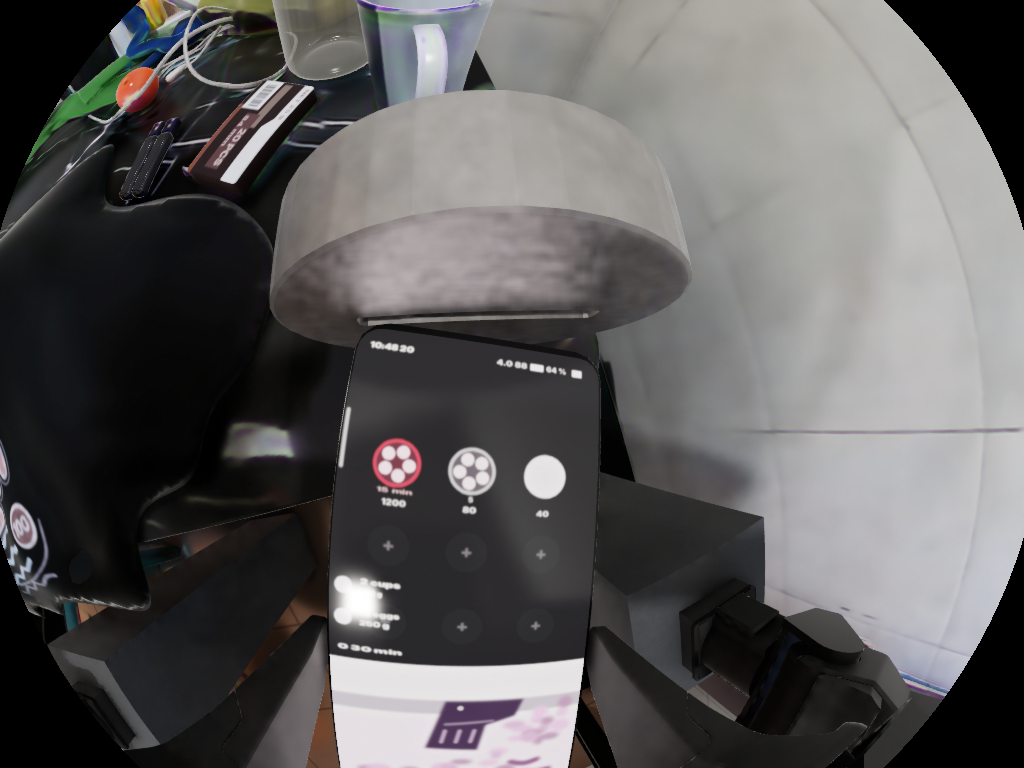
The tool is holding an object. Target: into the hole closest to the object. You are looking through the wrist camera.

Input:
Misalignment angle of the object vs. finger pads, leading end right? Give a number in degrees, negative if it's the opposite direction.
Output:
0.2

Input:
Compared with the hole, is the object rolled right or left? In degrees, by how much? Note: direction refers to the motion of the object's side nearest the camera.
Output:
1.4° right

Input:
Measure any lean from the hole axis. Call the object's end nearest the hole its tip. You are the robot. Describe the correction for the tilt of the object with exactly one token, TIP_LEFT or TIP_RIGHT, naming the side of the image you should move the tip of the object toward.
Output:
TIP_LEFT

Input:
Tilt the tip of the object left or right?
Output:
Left

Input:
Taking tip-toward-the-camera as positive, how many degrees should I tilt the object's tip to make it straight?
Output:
12.7 degrees

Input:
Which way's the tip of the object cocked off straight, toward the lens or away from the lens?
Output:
Away

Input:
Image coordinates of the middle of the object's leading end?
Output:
[484, 339]

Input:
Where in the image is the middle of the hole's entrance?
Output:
[482, 315]

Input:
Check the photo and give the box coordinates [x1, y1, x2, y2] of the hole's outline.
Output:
[359, 310, 597, 325]

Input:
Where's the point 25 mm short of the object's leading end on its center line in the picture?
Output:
[476, 423]

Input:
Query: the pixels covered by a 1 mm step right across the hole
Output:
3.4

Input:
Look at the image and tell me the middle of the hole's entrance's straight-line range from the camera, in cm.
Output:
11.0 cm

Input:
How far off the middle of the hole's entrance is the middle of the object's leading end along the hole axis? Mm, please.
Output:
7.2 mm

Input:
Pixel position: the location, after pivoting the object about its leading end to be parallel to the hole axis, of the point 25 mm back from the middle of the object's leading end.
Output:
[491, 424]

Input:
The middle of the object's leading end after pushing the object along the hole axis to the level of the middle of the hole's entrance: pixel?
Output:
[482, 316]

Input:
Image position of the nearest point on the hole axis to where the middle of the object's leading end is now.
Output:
[484, 339]
